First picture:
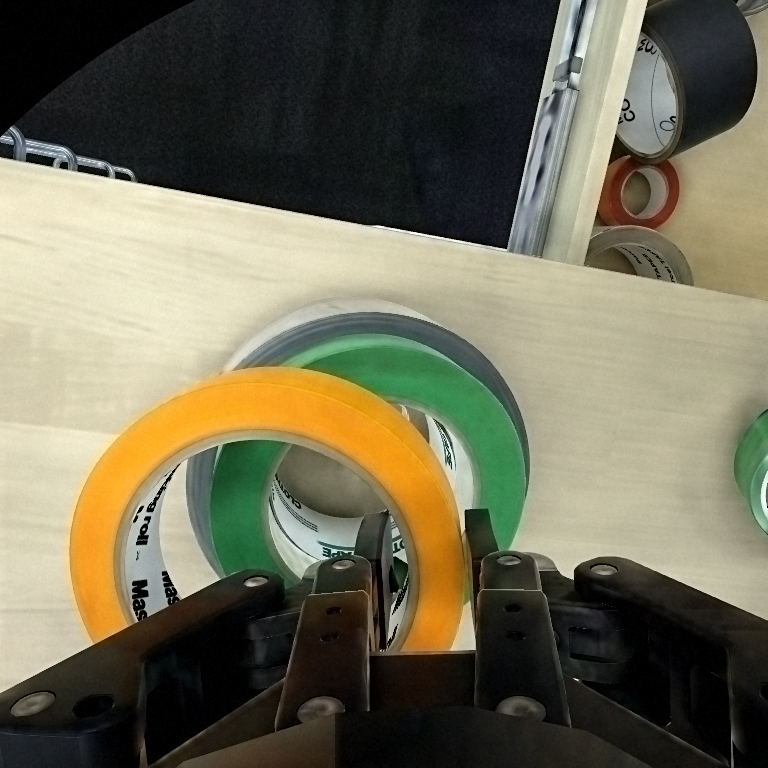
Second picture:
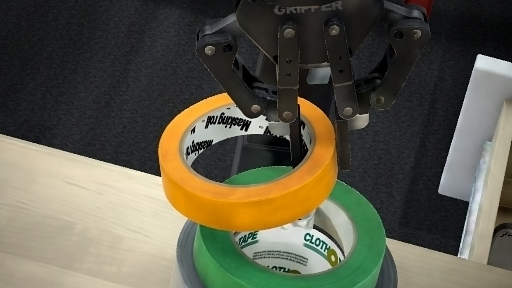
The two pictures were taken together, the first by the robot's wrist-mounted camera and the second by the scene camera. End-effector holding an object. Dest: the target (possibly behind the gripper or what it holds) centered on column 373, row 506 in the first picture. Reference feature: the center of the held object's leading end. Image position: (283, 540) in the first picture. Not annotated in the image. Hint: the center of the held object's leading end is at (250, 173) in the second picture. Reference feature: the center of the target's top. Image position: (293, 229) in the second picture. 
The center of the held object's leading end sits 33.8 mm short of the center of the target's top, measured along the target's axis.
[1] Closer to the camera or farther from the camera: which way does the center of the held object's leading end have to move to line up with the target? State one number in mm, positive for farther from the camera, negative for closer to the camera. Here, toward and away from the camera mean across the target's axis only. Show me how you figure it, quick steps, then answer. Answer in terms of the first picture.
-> The first picture: leading end at (283, 540), target at (373, 506)
The second picture: leading end at (250, 173), target at (293, 229)
Let g be the gap along the axis, d the offset away from the first picture's camera, and s the offset to the right in the first picture
s ≈ -30.9 mm
In the first picture it looks 0.2 mm out along the axis: 0.44 g + 0.89 d + 0.13 s = 0.2
In the second picture it looks 26.9 mm out along the axis: 0.73 g - 0.66 d + 0.19 s = 26.9
Solving: g = 34.0 mm, d = -12.1 mm
Answer: 12.1
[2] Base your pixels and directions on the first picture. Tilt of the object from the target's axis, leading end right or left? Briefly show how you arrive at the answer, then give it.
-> Leading end at (283, 540)
10 mm back along its center line: (276, 556)
If it were straight, that would be at (284, 556)
The difference has a component of 7.7 px left
At about 3.58 px/mm, that's 7.7 / 3.58 = 2.2 mm
Its back end leans asin(2.2 / 10) = 13° that way, so its leading end points right
Answer: Right
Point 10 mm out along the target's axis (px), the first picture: (378, 518)
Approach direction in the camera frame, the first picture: [-0.16, -0.24, 0.96]
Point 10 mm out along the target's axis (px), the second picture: (296, 218)
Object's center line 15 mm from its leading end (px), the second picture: (248, 154)
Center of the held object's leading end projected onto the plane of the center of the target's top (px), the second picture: (241, 214)
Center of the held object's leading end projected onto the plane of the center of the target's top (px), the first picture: (282, 494)
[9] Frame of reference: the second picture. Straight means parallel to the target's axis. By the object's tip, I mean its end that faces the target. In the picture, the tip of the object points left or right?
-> right
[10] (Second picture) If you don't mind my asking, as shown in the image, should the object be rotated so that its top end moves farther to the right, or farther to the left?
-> Its top end should move 13° farther to the right.
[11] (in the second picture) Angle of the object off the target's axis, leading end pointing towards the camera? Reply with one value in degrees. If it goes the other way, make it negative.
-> 1
